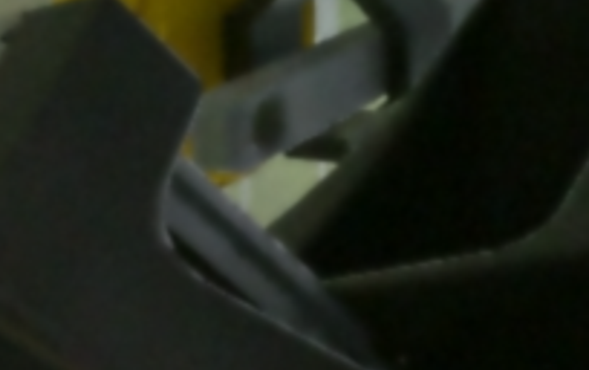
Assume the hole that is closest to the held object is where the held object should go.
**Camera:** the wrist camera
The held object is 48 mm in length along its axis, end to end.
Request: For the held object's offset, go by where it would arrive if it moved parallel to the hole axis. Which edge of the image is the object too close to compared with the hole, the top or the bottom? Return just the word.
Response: bottom
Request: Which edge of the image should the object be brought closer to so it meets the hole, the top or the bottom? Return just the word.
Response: top
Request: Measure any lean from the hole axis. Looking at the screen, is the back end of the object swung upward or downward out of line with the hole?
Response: upward
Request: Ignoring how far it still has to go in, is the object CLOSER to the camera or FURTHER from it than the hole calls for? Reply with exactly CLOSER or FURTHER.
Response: FURTHER
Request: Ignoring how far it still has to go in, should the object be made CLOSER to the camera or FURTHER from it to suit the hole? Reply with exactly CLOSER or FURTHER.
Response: CLOSER
